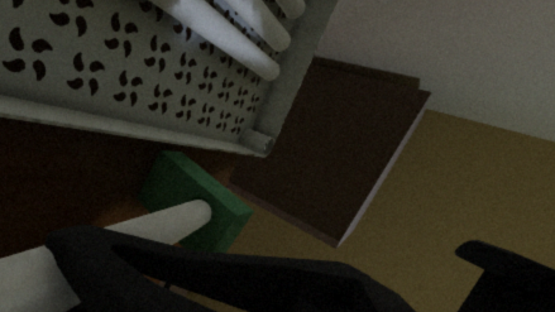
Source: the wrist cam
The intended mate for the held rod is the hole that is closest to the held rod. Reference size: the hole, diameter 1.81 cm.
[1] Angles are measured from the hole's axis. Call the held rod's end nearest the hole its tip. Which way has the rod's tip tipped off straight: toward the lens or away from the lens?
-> Away from the lens, by 17°.
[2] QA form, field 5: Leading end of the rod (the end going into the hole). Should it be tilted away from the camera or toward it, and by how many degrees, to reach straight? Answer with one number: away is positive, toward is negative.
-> -17°
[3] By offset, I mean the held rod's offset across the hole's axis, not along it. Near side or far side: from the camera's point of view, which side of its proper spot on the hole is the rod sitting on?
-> Near side
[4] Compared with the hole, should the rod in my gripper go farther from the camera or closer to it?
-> It should go farther from the camera.
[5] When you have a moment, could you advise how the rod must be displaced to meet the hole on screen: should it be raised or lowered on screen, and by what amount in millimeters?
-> Raised, 1.9 mm
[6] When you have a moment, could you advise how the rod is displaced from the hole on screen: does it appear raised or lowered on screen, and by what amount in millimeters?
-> Lowered, 1.9 mm
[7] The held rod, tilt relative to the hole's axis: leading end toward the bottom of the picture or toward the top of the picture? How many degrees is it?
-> 4° up
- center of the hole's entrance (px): (199, 209)
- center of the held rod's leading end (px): (198, 212)
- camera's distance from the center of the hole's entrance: 19.8 cm
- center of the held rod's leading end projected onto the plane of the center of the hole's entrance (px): (203, 211)
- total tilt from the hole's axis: 17°
